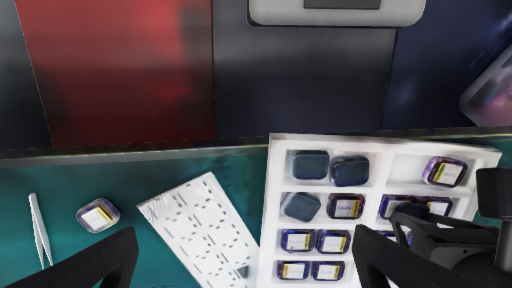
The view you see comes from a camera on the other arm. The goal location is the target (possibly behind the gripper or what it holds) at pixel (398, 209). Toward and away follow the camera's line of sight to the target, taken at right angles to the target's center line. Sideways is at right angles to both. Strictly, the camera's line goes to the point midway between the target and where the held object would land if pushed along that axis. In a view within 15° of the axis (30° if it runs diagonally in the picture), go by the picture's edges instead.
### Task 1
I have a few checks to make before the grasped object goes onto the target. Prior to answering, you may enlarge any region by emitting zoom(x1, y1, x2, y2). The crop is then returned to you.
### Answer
zoom(360, 180, 460, 280)
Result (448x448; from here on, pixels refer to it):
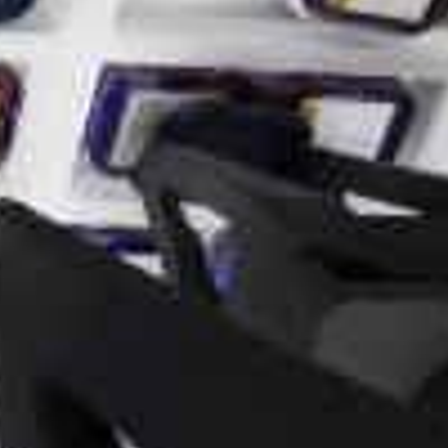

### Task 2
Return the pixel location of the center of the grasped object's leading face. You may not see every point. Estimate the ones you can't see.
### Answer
[220, 154]

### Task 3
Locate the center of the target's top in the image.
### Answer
[170, 134]

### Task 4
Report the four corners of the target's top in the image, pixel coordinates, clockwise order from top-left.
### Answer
[133, 93], [232, 96], [206, 173], [109, 170]

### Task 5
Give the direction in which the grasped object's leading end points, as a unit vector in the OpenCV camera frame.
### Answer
[-0.03, -0.50, 0.87]

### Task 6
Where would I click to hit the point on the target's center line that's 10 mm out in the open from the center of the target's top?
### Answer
[189, 155]

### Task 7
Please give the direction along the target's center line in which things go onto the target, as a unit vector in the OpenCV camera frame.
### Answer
[-0.04, -0.38, 0.92]

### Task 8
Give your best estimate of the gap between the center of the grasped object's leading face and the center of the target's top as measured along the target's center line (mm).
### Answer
3.6

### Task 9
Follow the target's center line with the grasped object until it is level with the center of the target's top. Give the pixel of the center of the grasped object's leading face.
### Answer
[213, 147]

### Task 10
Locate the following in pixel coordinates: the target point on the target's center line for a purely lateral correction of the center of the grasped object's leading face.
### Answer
[176, 141]

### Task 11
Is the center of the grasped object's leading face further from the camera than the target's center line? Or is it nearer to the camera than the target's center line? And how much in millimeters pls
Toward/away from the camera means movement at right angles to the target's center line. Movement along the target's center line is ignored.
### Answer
13.0 mm further

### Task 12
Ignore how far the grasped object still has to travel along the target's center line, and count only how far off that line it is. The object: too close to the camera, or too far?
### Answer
Too far

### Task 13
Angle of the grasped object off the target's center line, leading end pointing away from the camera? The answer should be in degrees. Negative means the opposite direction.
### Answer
-5

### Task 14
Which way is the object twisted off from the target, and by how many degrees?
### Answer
Clockwise, 9°

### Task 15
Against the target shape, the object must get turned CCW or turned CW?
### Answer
CCW

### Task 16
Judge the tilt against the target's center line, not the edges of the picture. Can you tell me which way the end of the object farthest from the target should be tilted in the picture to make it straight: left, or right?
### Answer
Right

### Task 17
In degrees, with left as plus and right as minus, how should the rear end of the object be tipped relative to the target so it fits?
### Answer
-5°

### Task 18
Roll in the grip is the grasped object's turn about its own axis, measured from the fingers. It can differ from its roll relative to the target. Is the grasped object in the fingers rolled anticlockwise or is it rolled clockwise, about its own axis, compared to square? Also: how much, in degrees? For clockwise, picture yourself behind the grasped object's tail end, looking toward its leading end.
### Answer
7° clockwise
